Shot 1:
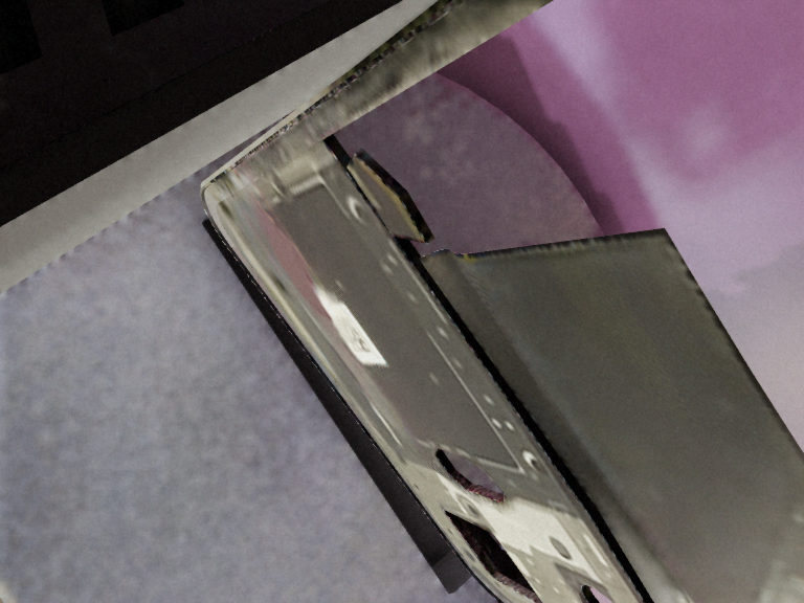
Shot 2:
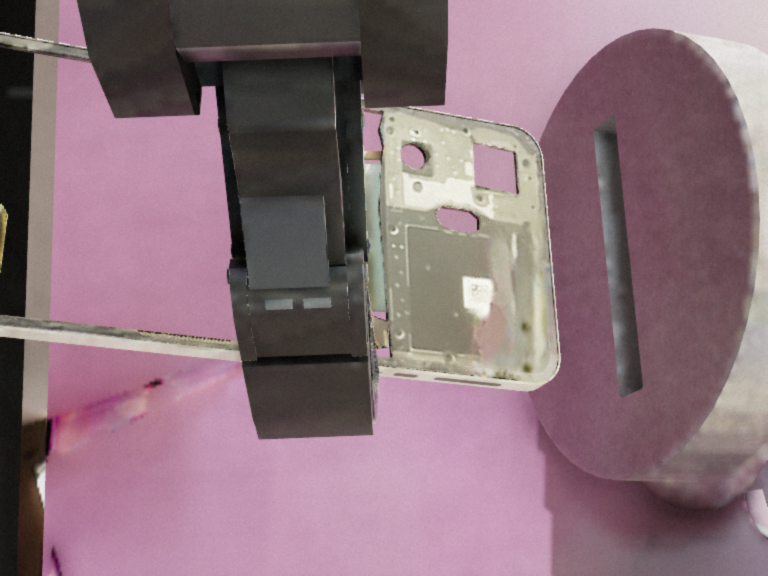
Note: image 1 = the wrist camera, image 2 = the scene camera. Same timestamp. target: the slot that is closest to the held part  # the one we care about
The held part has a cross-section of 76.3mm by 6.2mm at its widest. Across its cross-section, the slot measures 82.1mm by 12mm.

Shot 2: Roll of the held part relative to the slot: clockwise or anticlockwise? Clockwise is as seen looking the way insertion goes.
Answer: anticlockwise
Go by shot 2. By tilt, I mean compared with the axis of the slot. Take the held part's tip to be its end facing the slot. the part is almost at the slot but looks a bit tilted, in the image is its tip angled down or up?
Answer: its tip is angled down.
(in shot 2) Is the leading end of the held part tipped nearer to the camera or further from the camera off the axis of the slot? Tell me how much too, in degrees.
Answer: 0.5° nearer
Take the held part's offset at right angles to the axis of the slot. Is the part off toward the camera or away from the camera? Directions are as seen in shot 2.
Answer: toward the camera
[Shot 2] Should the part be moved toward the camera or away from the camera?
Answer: away from the camera
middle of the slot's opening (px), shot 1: (357, 397)
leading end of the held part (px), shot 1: (364, 399)
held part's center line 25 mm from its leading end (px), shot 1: (443, 416)
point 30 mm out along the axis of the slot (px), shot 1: (429, 407)
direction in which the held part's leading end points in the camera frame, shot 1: [-0.42, 0.02, 0.91]
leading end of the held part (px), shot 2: (546, 258)
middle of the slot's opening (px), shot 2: (617, 253)
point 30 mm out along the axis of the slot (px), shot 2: (524, 243)
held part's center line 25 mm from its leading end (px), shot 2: (464, 246)
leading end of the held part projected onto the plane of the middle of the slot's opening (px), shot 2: (632, 266)
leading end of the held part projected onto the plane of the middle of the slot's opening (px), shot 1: (308, 391)
